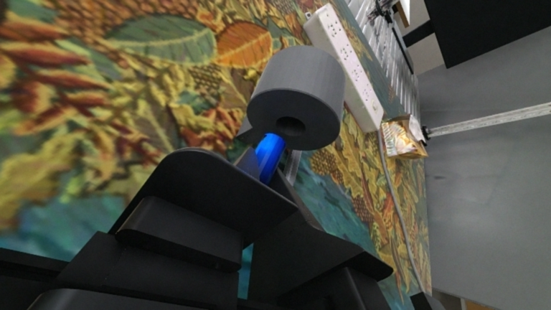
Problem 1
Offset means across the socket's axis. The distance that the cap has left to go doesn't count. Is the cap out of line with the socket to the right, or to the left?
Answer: left
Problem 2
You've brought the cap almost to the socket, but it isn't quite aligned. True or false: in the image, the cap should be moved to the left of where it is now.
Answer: False
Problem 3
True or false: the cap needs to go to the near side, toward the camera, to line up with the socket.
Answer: True
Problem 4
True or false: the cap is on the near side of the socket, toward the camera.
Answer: False
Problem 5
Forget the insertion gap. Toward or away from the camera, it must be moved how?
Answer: Toward the camera
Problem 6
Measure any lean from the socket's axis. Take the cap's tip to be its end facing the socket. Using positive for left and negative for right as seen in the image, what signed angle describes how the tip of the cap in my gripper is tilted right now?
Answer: -8°
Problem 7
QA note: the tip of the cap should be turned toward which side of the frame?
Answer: Left
